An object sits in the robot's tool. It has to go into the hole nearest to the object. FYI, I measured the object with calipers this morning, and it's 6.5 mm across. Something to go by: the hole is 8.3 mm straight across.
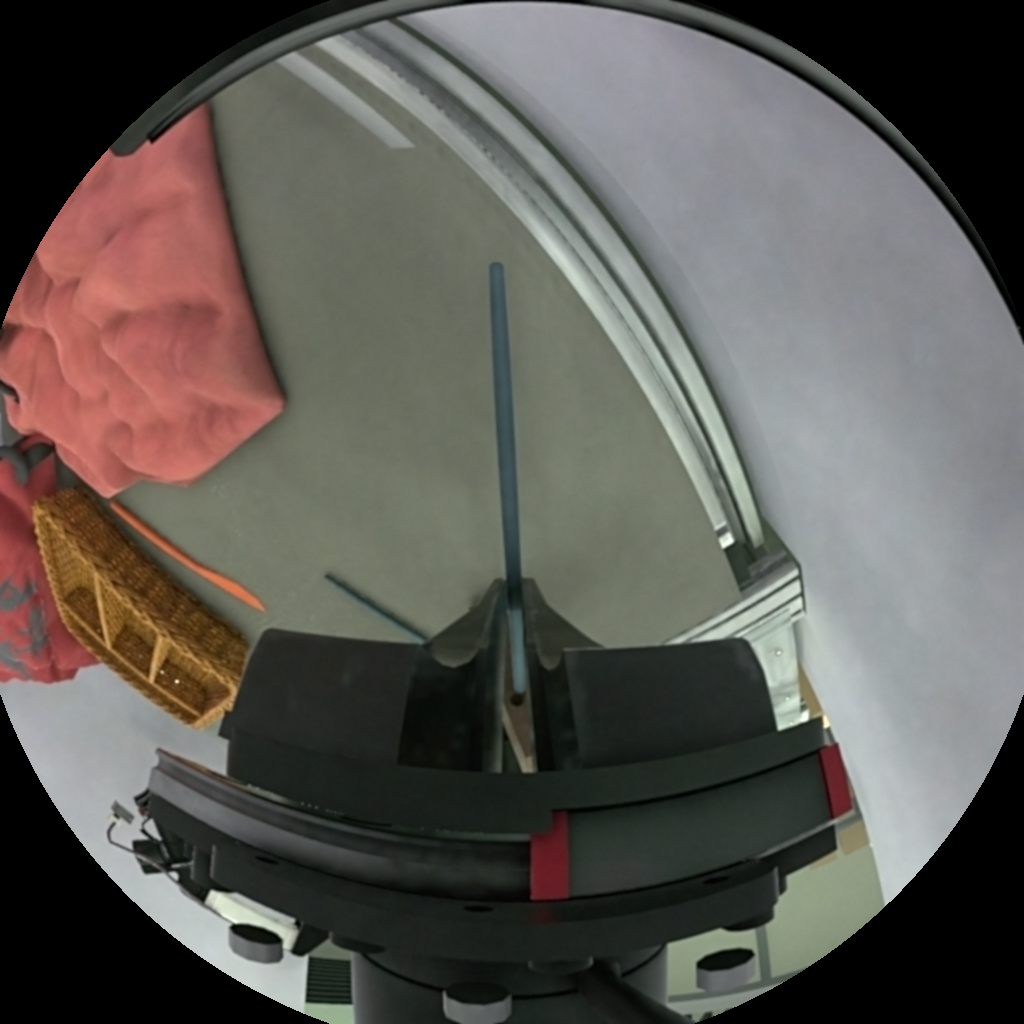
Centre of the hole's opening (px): x=517, y=700
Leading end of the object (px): x=520, y=688
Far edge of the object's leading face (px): x=520, y=683
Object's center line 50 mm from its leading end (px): x=517, y=637
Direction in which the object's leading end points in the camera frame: [0.04, 0.82, 0.58]
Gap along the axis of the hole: 2.9 mm
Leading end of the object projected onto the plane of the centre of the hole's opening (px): x=520, y=690
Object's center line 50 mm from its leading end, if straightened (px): x=517, y=636
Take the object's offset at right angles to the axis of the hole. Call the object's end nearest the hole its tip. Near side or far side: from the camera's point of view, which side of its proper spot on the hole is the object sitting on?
Far side
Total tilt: 0 deg
